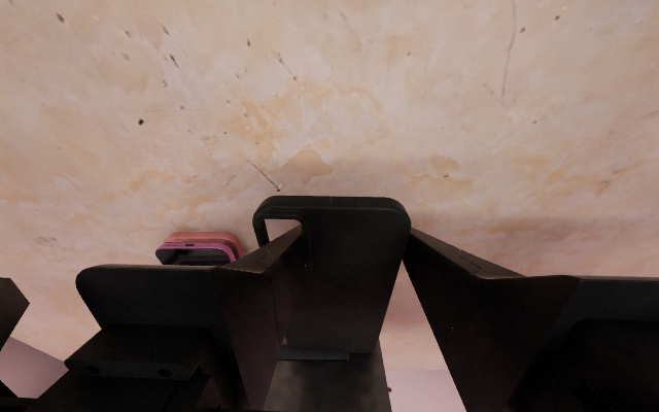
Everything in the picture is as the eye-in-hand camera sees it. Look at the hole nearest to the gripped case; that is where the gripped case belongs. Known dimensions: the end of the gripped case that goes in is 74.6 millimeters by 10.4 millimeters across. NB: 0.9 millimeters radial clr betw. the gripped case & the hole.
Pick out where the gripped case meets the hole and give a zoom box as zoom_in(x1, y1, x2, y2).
zoom_in(190, 142, 460, 412)
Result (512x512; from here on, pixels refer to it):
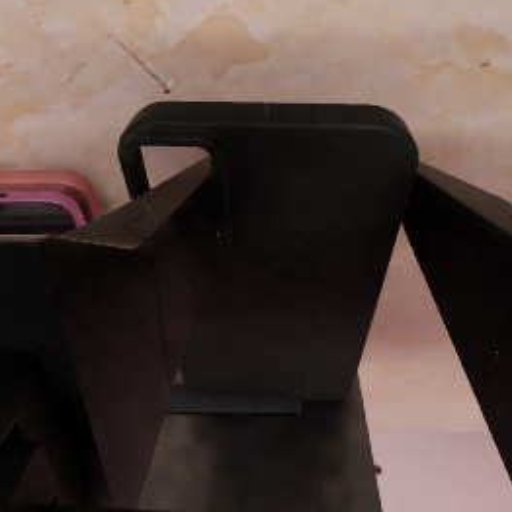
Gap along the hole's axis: 5.0 mm
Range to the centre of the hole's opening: 21.4 cm
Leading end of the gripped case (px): x=267, y=385

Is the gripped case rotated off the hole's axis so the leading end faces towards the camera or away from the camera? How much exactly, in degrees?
0 degrees
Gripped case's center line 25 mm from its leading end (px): x=267, y=359
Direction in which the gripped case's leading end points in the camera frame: [0.01, 0.83, 0.55]
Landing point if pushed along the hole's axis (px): x=267, y=390
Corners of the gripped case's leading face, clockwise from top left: x=204, y=369, x=331, y=376, x=334, y=402, x=199, y=395
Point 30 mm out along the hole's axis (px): x=210, y=369
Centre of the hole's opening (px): x=217, y=398

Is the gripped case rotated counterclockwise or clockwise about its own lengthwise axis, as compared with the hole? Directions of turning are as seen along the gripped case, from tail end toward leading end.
Clockwise

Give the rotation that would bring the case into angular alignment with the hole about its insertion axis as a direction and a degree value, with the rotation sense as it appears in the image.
anticlockwise 2 deg

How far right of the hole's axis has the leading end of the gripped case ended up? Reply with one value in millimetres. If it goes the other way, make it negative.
+23.4

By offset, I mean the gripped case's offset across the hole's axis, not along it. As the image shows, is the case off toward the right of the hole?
Yes
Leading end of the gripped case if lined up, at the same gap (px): x=216, y=394

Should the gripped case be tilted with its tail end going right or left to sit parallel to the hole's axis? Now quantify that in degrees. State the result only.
Left, 1 degree
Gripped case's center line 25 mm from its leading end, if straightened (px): x=265, y=360
